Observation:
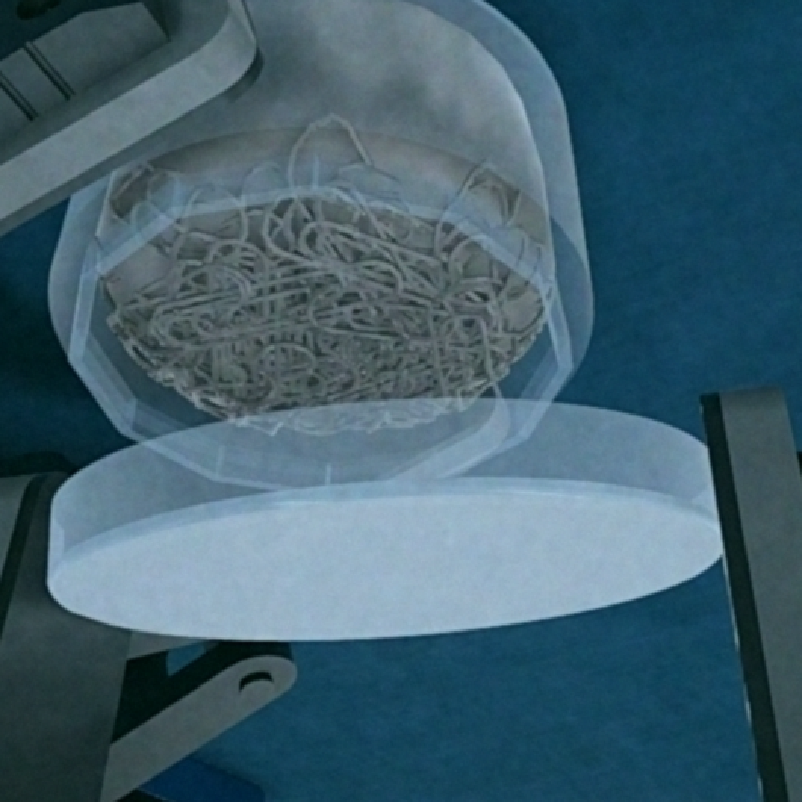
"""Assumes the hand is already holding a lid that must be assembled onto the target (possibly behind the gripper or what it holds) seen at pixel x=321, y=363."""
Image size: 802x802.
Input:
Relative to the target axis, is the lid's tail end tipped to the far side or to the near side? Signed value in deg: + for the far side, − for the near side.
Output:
+17

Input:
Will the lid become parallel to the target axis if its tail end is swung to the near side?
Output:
yes

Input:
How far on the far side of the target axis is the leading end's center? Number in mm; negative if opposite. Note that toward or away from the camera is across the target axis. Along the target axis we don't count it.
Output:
-6

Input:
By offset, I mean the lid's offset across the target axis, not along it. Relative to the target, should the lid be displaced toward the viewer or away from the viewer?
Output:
Away from the viewer

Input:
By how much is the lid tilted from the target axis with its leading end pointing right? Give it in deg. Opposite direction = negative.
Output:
-5

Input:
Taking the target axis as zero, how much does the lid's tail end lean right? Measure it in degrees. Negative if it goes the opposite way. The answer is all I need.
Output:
+5
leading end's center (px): (387,506)
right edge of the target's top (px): (571,372)
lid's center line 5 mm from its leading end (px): (391,561)
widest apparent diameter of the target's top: 501 px
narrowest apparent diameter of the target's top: 307 px
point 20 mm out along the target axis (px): (311,529)
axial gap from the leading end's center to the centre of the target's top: 21 mm
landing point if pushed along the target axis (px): (390,332)
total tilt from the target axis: 17 degrees
